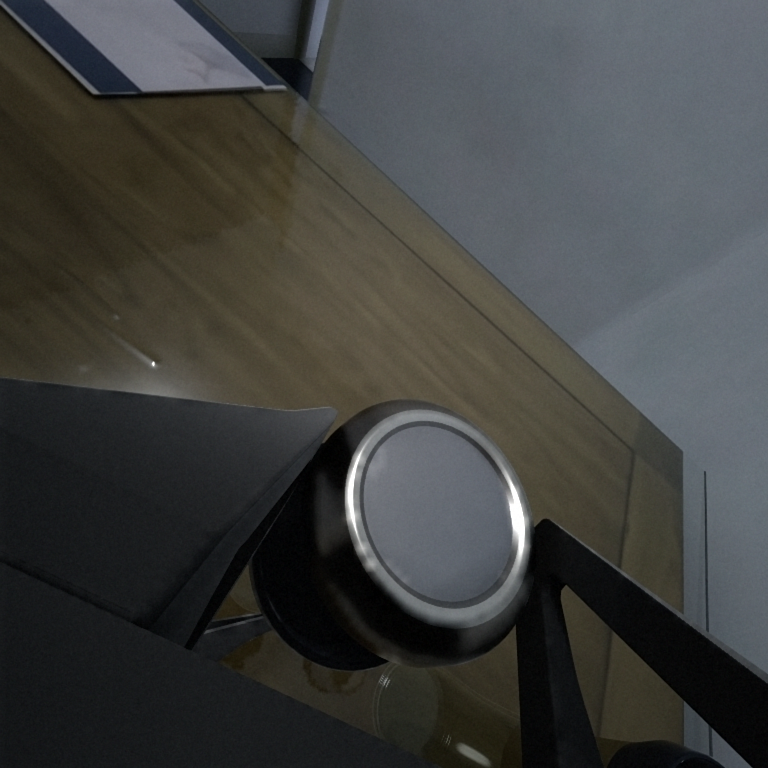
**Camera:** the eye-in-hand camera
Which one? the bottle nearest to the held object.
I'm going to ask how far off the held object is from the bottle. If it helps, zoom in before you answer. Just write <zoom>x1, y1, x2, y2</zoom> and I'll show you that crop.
<zoom>140, 338, 570, 768</zoom>
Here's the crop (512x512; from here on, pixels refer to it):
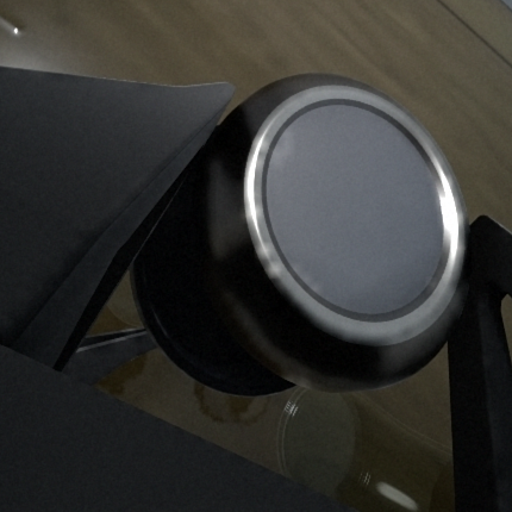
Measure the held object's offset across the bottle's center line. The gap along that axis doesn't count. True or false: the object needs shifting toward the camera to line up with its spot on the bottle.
True
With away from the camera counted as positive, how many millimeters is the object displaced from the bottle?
11.7 mm
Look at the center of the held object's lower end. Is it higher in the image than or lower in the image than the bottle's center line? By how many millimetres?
Higher, 1.6 mm
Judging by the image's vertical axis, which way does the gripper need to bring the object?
Down
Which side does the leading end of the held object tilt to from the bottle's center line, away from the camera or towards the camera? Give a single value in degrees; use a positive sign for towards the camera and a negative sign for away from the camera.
-1
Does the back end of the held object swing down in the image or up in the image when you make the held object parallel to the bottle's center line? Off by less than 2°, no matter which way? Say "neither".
Down
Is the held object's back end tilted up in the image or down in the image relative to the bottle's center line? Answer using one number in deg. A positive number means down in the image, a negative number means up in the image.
-4
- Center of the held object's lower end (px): (333, 209)
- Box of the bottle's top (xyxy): [134, 118, 370, 395]
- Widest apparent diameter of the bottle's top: 277 px
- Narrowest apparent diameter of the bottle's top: 236 px
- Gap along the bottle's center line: 13.9 mm
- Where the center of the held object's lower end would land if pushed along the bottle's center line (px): (306, 217)
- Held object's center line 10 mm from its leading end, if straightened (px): (357, 201)
